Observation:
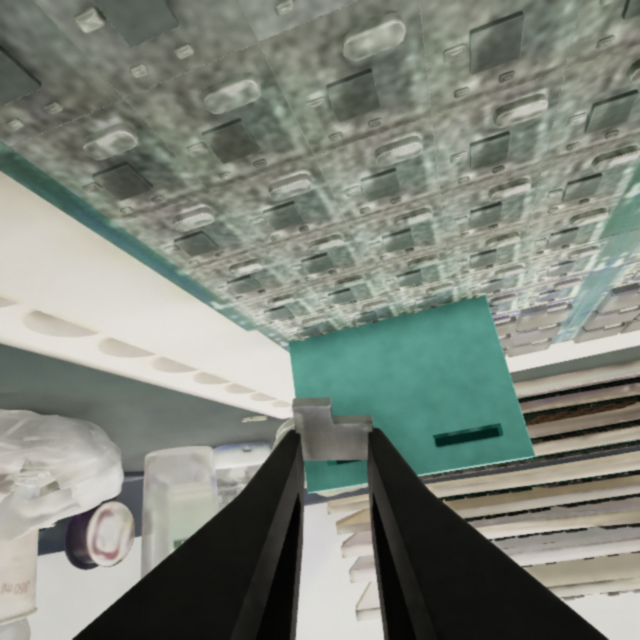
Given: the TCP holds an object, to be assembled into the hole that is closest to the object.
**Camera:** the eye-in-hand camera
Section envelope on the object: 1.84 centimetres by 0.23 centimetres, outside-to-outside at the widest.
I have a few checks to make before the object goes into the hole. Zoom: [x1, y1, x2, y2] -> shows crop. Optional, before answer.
[280, 370, 430, 520]
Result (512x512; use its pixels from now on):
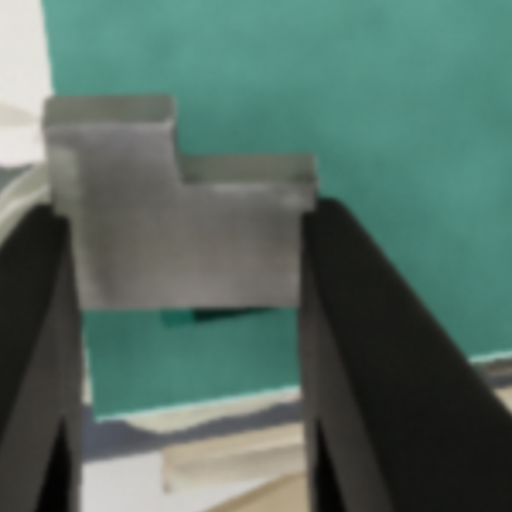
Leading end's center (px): [189, 297]
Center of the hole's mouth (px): [263, 290]
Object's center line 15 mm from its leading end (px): [182, 159]
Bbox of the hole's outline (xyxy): [156, 251, 373, 328]
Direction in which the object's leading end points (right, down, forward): [0.05, 0.80, 0.59]
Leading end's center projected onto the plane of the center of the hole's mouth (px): [267, 309]
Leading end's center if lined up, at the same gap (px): [184, 273]

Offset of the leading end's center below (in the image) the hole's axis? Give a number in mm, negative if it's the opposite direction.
2

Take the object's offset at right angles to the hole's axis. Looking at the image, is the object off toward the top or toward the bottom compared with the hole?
It's off toward the bottom of the image.

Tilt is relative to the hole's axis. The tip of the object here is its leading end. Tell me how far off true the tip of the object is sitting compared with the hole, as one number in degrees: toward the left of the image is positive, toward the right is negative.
11°

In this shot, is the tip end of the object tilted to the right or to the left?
It's tilted to the left.

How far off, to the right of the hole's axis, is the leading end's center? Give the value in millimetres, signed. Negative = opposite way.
0

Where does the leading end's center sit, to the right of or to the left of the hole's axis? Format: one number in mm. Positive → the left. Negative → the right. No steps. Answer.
0

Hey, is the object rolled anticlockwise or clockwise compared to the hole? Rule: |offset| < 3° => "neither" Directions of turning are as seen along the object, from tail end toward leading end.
Clockwise

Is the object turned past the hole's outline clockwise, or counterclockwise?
clockwise

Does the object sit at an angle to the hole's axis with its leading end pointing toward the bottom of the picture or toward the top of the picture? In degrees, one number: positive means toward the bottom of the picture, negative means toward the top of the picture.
34

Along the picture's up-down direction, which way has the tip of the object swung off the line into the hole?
Downward
